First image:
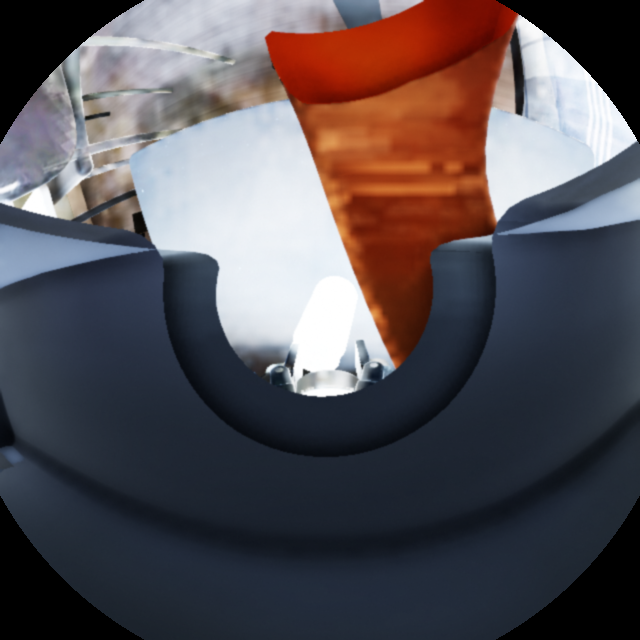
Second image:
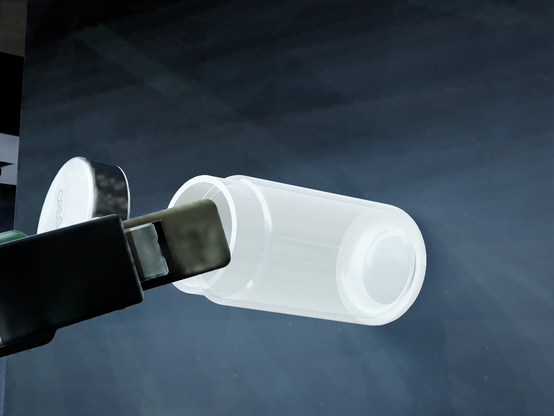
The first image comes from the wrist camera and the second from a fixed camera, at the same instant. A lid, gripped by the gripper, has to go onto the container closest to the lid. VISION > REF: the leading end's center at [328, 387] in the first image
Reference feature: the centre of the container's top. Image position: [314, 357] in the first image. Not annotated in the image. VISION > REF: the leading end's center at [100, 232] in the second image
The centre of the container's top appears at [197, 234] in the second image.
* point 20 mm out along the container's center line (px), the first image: [306, 377]
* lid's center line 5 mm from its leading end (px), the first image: [328, 393]
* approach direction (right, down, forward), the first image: [0.25, -0.63, 0.74]
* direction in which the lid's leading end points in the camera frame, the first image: [0.01, -0.71, 0.70]
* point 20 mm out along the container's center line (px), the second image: [148, 226]
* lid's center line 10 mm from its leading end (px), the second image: [71, 226]
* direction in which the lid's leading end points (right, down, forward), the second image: [0.87, 0.21, 0.45]
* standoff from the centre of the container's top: 25.7 mm
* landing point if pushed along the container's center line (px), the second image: [163, 242]
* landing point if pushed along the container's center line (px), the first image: [336, 359]
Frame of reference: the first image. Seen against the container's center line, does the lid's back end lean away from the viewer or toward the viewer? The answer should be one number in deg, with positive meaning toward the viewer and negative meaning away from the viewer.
-2
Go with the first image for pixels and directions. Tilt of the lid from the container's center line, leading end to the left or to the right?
left
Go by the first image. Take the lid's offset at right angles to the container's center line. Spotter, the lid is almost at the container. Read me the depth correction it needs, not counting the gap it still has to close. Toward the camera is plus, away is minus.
-5.6 mm
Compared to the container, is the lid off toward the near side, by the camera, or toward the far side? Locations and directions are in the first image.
Toward the near side, 5.6 mm.
